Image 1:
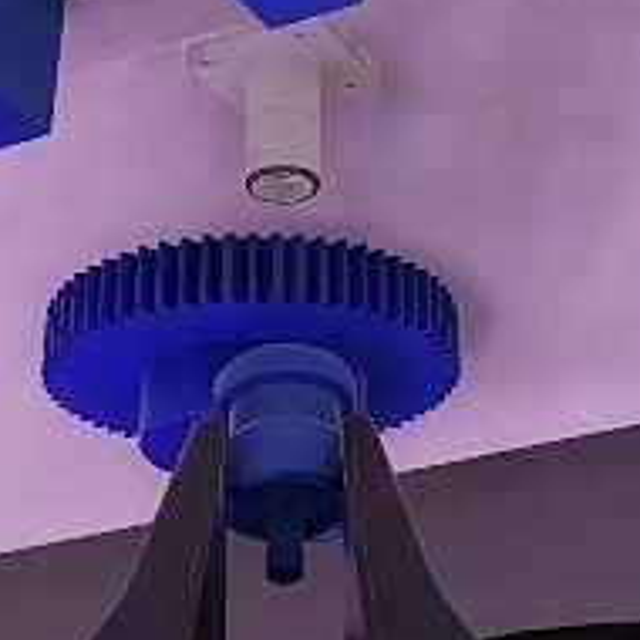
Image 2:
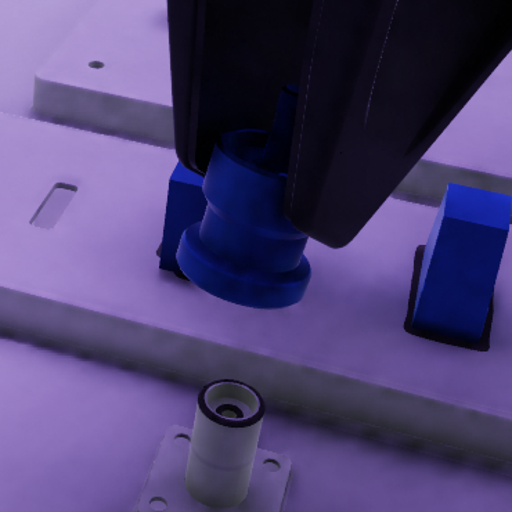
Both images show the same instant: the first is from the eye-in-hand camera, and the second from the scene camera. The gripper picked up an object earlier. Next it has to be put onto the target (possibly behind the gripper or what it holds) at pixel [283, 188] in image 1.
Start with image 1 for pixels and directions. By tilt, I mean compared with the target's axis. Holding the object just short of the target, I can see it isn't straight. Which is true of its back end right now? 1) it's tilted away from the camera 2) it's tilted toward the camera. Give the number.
2
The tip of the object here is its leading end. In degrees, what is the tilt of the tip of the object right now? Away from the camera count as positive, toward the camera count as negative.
+13°
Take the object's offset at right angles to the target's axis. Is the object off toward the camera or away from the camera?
away from the camera
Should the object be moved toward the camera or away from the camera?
toward the camera
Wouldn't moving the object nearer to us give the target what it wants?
Yes
